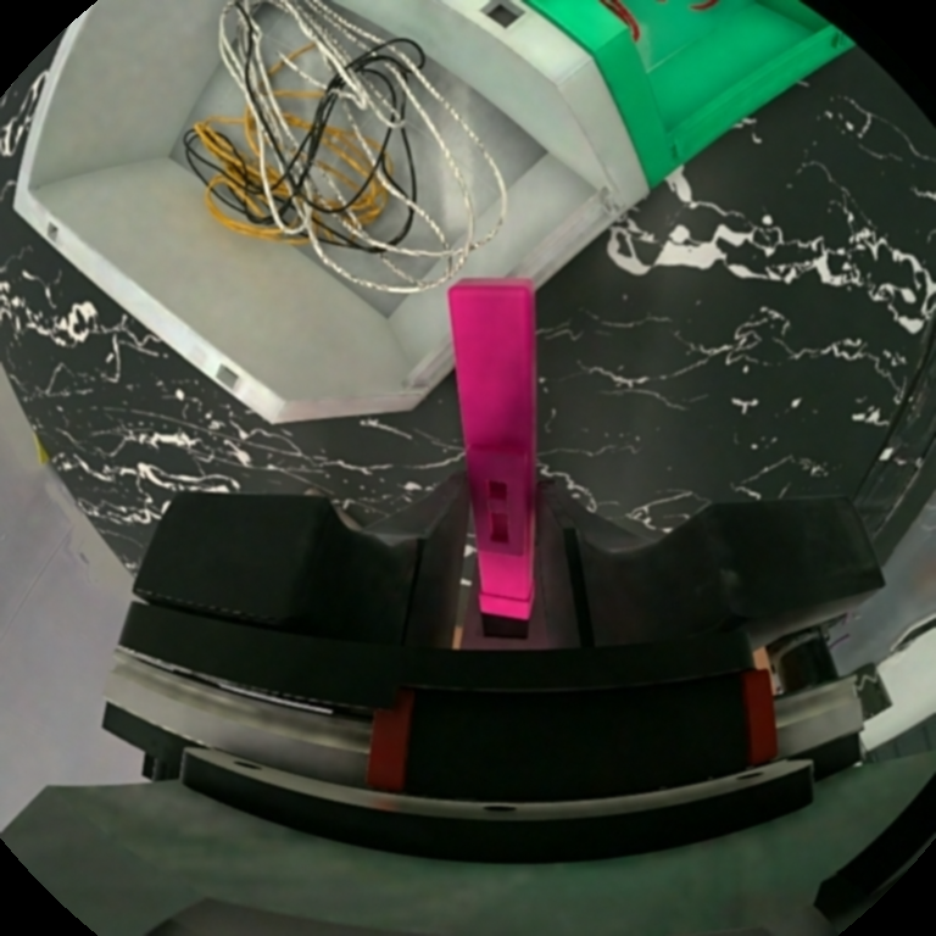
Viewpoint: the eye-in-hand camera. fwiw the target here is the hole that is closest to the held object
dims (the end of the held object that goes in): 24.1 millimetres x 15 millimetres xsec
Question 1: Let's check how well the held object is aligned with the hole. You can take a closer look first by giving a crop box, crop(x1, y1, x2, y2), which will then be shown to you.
crop(410, 460, 620, 670)
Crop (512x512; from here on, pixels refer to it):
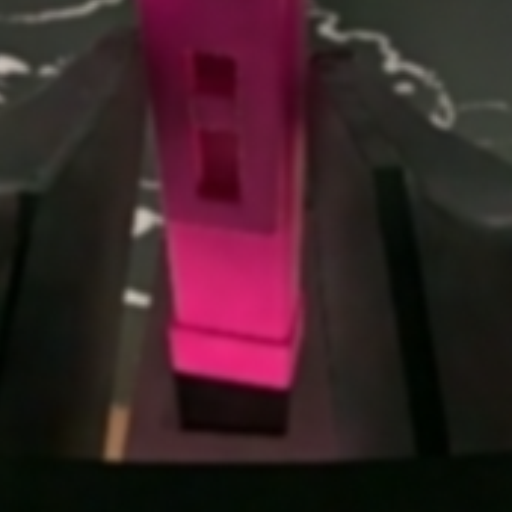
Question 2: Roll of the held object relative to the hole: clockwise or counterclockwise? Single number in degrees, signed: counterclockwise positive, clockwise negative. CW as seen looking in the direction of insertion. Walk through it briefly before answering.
Across its leading end, its midline runs from [182, 341] to [295, 360]
Matched to the hole, that would run from [180, 347] to [296, 354]
So it's rolled about 7° clockwise
So: -7
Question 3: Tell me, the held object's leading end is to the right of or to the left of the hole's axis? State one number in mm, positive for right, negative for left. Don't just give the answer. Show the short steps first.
Leading end at [238, 351], hole at [227, 396]
Gap along the axis ≈ 19.4 mm
Pushed straight in, it lands at [240, 396]
Its miss has a component of 12.8 px right
Scale that way ≈ 4.51 px/mm
Offset = 12.8 / 4.51 = 2.8 mm
So: +2.8
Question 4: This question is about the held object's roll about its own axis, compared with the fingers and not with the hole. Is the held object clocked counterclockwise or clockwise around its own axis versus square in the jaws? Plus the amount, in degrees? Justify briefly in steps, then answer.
Across its leading end, its midline runs from [182, 341] to [295, 360]
Square in the fingers, that would run from [180, 351] to [296, 350]
So it's rolled about 12° clockwise
So: 12° clockwise
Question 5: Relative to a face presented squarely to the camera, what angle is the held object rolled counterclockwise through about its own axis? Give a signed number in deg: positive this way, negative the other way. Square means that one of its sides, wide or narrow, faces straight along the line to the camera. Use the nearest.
-13
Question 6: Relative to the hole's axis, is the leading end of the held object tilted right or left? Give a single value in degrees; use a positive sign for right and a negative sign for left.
-1
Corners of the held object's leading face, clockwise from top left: [190, 312], [302, 330], [288, 391], [173, 371]
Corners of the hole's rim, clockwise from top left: [170, 357], [293, 364], [287, 437], [159, 429]
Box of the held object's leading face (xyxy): [173, 312, 302, 391]
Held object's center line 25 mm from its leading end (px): [236, 282]
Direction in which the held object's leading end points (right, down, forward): [0.09, 0.77, 0.63]
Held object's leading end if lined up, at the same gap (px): [224, 352]
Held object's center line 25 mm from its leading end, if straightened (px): [235, 282]
